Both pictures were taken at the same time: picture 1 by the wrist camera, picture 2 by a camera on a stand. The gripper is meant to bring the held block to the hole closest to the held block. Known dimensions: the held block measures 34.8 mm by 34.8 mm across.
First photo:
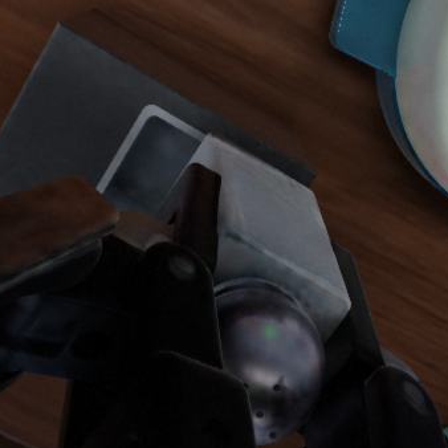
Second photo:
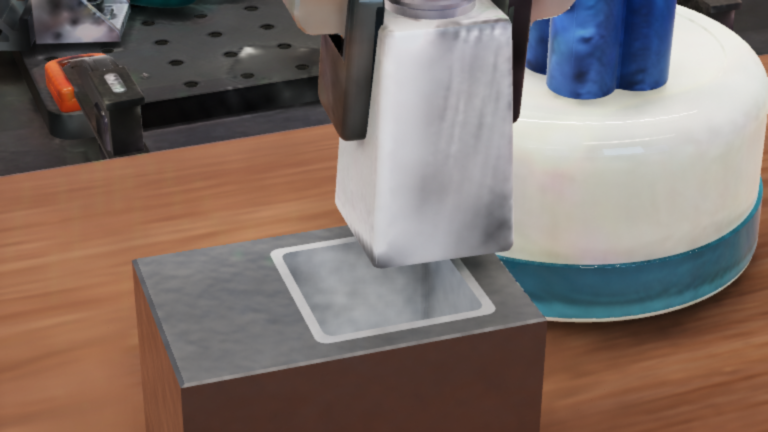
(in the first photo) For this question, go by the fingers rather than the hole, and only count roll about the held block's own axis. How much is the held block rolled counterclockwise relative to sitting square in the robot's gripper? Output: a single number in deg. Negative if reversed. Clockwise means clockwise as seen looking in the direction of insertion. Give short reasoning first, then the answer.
Across its leading end, its midline runs from (177, 178) to (280, 240)
Square in the fingers, that would run from (176, 179) to (281, 240)
So it's rolled about 1° clockwise
Answer: -1

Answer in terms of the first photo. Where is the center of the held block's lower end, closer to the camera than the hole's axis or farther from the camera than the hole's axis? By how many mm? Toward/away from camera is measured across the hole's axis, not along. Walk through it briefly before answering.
The first photo: leading end at (229, 210), hole at (175, 199)
The second photo: leading end at (422, 228), hole at (379, 280)
Let g be the gap along the axis, d the offset away from the first photo's camera, and s the offset to the right in the first photo
s ≈ 15.7 mm
In the first photo it looks 0.5 mm out along the axis: 0.38 g + 0.92 d - 0.11 s = 0.5
In the second photo it looks 12.6 mm out along the axis: 0.85 g - 0.35 d + 0.39 s = 12.6
Solving: g = 7.4 mm, d = -0.6 mm
Answer: 0.6 mm closer

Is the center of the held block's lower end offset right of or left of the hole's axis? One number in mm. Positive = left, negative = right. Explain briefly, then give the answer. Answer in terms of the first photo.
Leading end at (229, 210), hole at (175, 199)
Gap along the axis ≈ 7.4 mm
Pushed straight in, it lands at (228, 200)
Its miss has a component of 53.7 px right
Scale that way ≈ 3.43 px/mm
Offset = 53.7 / 3.43 = 15.7 mm
Answer: -15.7

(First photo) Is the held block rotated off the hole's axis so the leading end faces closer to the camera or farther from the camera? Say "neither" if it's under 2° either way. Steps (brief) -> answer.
If it were straight, the held block would be seen about 23° from end-on
It's seen about 23° from end-on
Its back end leans 23 - 23 = 0°
Answer: neither

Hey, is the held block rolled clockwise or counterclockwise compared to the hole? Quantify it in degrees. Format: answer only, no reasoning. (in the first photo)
1° clockwise
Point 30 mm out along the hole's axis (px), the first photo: (167, 246)
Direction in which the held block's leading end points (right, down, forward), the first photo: [-0.01, -0.22, 0.98]
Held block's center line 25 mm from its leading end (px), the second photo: (425, 133)
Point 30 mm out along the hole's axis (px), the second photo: (380, 167)
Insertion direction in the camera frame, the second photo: [-0.01, 0.87, 0.49]
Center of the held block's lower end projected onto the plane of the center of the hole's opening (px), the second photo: (421, 254)
